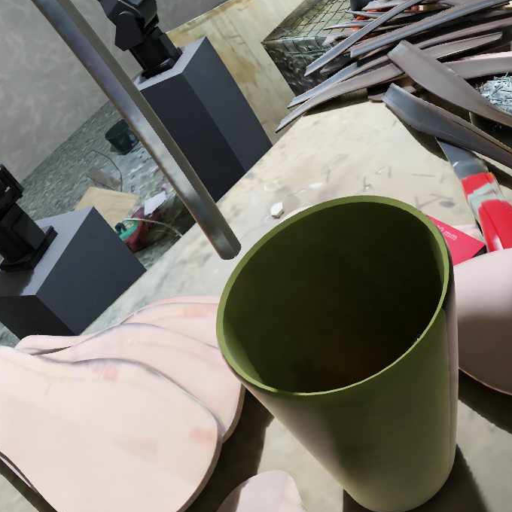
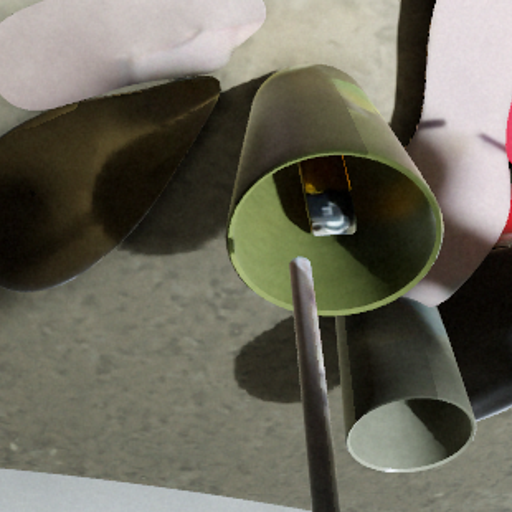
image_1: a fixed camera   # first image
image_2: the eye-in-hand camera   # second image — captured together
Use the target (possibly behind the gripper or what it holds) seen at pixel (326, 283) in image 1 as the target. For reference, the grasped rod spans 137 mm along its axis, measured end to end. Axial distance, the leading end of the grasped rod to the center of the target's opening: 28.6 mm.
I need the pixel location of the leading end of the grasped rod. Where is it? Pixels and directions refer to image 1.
[231, 253]

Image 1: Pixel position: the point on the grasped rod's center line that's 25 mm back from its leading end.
[182, 177]

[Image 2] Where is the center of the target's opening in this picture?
[336, 241]

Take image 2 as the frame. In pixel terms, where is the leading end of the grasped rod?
[299, 263]

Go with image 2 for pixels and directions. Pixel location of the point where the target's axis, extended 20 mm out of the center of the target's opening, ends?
[342, 275]

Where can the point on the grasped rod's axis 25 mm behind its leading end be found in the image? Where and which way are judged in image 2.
[305, 318]

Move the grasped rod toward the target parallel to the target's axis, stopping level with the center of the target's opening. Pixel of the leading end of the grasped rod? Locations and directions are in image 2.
[294, 213]

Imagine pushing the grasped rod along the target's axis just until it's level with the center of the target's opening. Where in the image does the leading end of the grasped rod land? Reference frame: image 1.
[275, 321]

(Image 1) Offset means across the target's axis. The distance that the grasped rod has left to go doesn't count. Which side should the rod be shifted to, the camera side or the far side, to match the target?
The far side, 2.8 mm.

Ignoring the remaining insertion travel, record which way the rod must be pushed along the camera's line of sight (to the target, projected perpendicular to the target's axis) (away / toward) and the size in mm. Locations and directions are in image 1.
Away, 2.8 mm

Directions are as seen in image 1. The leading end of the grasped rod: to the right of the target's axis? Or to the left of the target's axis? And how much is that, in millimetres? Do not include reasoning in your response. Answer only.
Left, 18.4 mm

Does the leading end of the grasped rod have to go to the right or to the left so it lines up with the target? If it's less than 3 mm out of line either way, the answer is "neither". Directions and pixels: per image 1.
Right

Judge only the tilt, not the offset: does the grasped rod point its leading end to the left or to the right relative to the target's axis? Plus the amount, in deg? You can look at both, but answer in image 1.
Left, 1°

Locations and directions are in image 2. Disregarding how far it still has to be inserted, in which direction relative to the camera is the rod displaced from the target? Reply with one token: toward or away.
toward

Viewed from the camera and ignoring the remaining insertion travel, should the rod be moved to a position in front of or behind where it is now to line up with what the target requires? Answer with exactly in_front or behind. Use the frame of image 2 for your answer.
behind
